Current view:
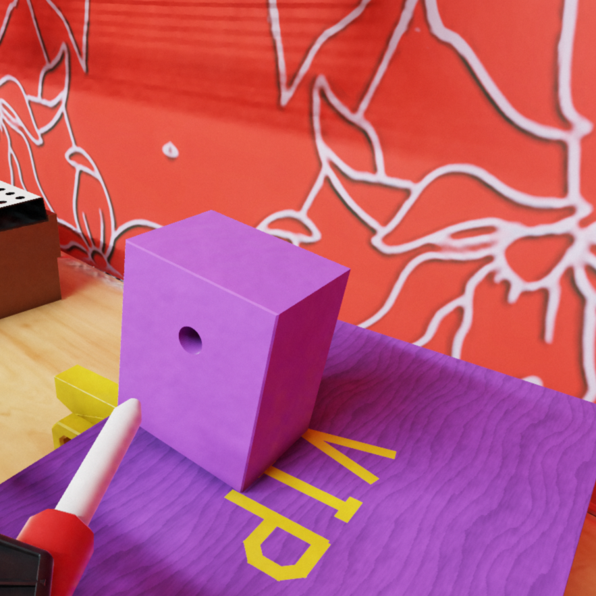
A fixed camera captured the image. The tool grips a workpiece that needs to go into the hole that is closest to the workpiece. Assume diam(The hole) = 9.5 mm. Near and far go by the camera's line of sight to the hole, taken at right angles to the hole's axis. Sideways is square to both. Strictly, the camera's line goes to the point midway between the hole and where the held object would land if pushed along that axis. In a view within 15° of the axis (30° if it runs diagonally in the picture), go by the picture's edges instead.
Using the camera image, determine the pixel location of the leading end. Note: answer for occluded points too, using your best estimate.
[134, 403]

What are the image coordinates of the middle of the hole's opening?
[190, 340]

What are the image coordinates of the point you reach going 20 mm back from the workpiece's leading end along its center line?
[106, 453]

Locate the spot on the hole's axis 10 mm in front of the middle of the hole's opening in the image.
[168, 353]

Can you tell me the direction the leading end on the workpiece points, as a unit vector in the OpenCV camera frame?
[0.18, -0.51, 0.84]

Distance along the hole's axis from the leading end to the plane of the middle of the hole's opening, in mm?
31 mm

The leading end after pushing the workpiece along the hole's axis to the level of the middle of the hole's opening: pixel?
[205, 358]

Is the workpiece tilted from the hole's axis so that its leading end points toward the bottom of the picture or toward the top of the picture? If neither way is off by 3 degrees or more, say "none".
Up

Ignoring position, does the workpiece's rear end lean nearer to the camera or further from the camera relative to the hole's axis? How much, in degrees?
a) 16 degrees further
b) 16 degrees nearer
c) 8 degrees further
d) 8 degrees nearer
b

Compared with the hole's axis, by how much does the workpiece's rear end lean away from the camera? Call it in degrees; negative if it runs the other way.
-16

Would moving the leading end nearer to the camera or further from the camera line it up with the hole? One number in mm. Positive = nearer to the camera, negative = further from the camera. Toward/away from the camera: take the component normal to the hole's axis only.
-2

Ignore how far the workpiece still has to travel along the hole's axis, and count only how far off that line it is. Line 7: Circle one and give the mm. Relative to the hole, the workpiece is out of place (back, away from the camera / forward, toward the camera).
Forward, toward the camera, 2 mm

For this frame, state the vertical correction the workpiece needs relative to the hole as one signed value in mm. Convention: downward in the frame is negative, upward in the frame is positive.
+7 mm

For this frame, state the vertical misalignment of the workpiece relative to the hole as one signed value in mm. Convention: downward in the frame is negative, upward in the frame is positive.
-7 mm

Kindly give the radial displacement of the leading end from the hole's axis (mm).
7
